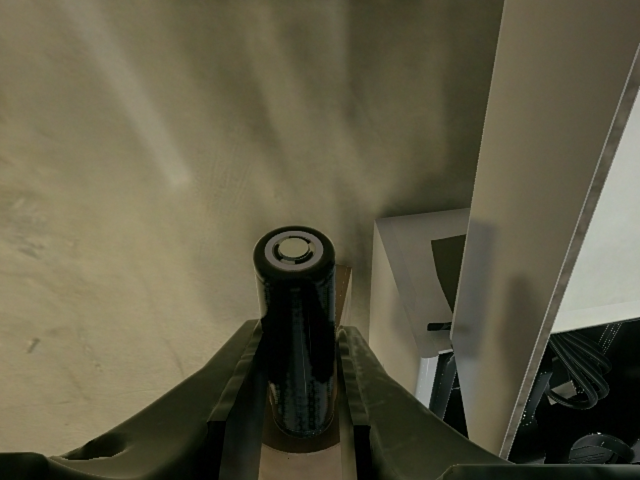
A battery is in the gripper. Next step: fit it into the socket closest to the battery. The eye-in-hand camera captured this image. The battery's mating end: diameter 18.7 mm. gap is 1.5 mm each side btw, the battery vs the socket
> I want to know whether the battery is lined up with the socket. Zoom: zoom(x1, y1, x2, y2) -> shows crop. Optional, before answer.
zoom(170, 190, 460, 480)
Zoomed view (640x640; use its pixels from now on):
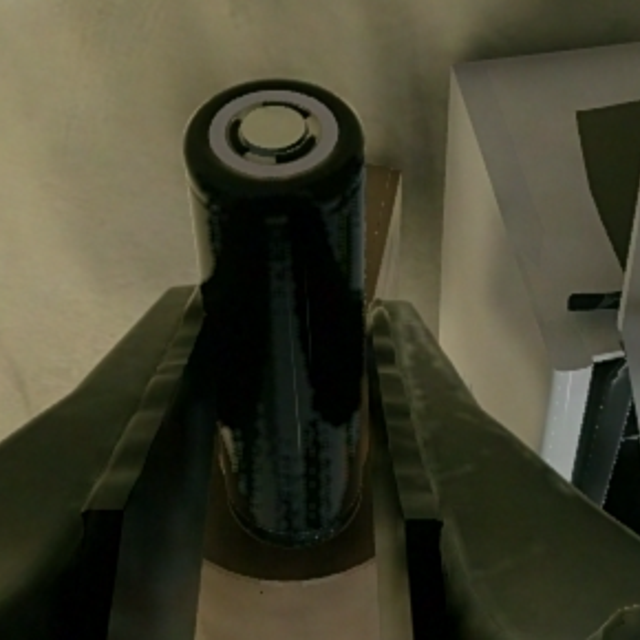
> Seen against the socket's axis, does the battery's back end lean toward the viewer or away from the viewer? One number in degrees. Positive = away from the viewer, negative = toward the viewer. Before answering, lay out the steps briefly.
If it were straight, the battery would be seen about 31° from end-on
It's seen about 32° from end-on
Its back end leans 32 - 31 = 1° away from the viewer, so its leading end points toward the viewer
=> 1
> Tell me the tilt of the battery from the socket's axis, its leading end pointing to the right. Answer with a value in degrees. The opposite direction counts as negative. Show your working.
Leading end at (294, 489)
50 mm back along its center line: (281, 236)
If it were straight, that would be at (274, 244)
The difference has a component of 7.4 px to the right
At about 9.22 px/mm, that's 7.4 / 9.22 = 0.8 mm
Its back end leans asin(0.8 / 50) = 1° that way, so its leading end points to the left
=> -1
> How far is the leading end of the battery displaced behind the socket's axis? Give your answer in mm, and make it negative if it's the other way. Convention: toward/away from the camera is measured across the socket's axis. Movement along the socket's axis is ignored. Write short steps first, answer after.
Leading end at (294, 489), socket at (292, 440)
Gap along the axis ≈ 2.1 mm
Pushed straight in, it lands at (295, 498)
Its miss has a component of 57.2 px toward the viewer
Scale that way ≈ 6.34 px/mm
Offset = 57.2 / 6.34 = 9.0 mm
=> -9.0
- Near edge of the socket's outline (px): (298, 510)
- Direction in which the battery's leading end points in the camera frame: [0.01, 0.76, 0.65]
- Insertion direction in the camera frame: [0.02, 0.74, 0.67]
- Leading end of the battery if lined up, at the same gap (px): (292, 432)
